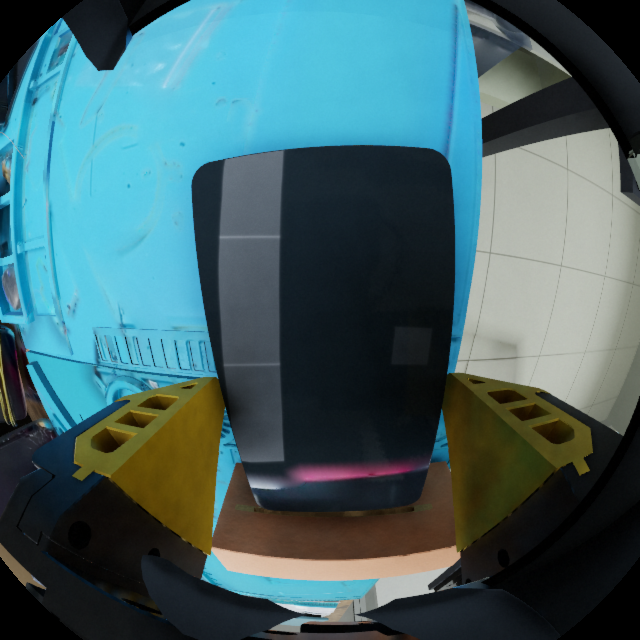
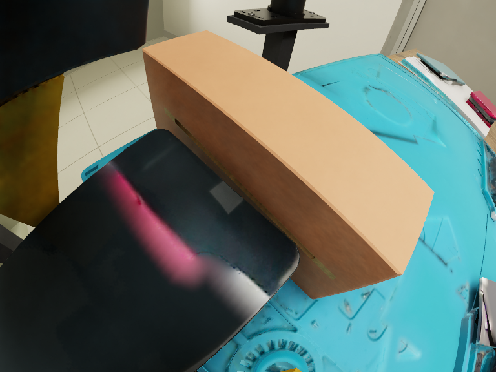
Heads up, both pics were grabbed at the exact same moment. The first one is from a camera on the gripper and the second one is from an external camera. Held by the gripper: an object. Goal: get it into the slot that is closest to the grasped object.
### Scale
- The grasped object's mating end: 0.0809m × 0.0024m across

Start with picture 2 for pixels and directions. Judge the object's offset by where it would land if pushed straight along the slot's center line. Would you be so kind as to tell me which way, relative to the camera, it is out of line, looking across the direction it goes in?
Away from the camera

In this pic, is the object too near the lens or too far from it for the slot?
Too far

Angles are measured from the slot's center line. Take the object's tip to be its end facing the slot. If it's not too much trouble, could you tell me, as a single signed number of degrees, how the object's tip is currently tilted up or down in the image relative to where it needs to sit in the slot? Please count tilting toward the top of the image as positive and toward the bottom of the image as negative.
+5.5°

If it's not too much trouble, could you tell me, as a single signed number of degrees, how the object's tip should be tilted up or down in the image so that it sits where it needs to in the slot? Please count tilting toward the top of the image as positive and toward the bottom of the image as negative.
-5.5°

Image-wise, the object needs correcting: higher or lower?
Lower

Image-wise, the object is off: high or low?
High

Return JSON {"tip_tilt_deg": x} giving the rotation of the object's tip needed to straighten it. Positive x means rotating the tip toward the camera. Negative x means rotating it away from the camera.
{"tip_tilt_deg": -1.6}

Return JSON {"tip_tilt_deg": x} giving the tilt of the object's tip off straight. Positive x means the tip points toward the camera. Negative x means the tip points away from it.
{"tip_tilt_deg": 1.6}

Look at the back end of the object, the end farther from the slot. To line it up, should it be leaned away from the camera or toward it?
Toward it
